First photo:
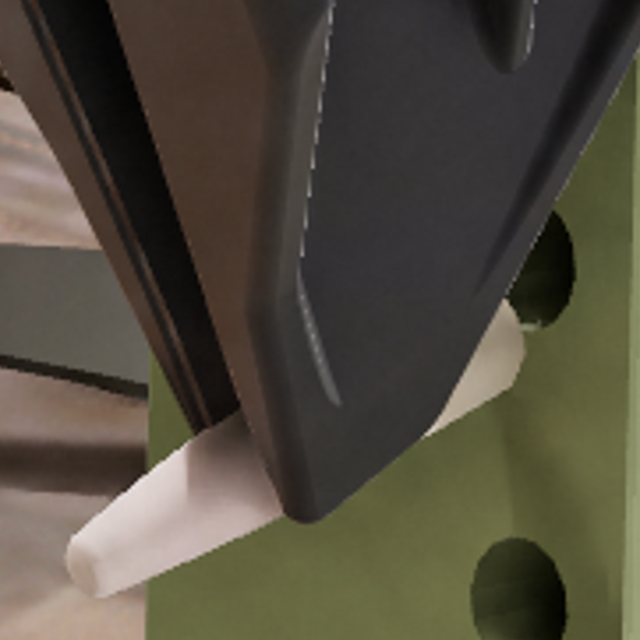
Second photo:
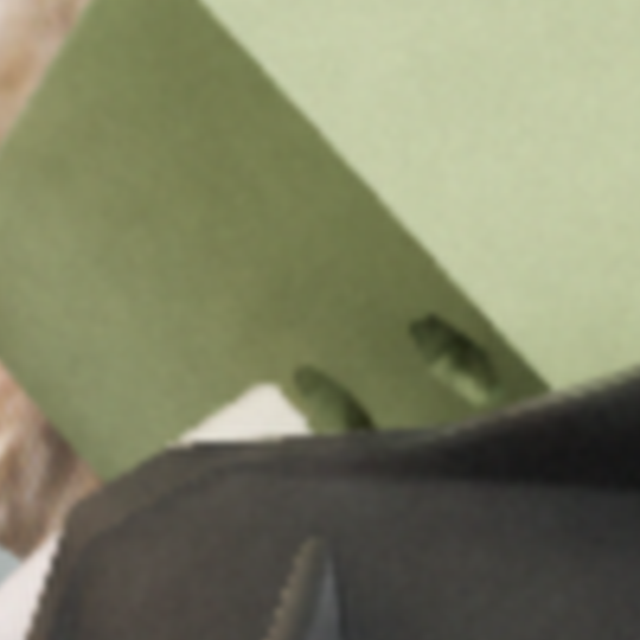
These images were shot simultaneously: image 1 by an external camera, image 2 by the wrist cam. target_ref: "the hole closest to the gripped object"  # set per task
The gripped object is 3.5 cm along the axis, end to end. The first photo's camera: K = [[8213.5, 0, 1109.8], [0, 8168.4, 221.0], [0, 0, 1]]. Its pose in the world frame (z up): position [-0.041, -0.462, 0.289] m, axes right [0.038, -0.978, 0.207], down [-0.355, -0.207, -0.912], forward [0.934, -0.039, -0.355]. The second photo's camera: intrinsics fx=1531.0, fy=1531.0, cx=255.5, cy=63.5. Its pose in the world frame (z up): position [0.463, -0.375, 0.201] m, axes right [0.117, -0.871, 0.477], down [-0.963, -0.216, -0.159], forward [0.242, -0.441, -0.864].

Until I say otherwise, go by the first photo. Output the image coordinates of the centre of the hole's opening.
(526, 263)
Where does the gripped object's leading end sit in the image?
(499, 321)
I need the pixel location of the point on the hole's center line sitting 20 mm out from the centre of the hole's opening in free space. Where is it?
(301, 303)
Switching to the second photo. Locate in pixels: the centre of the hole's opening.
(335, 407)
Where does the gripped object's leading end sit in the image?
(300, 415)
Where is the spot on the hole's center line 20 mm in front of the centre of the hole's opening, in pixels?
(175, 576)
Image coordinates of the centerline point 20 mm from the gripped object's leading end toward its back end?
(110, 547)
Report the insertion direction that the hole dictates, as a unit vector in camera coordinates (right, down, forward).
[0.67, -0.58, 0.47]
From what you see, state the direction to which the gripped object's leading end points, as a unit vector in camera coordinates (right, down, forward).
[0.83, -0.55, 0.11]
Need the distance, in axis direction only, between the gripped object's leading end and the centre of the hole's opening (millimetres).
1.4
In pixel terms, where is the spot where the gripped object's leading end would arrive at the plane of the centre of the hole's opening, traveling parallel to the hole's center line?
(310, 405)
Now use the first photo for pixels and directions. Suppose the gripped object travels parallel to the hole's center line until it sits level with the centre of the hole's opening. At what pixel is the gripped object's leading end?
(514, 318)
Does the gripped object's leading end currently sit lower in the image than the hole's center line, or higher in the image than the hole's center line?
Lower
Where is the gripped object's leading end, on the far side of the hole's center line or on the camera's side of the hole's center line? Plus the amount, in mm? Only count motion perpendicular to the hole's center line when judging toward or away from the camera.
2.1 mm to the far side
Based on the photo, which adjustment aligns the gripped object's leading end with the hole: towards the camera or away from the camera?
Towards
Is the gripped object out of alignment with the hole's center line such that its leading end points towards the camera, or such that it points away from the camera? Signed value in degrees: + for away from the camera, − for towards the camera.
-15
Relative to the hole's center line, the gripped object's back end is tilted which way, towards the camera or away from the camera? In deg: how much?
15° away
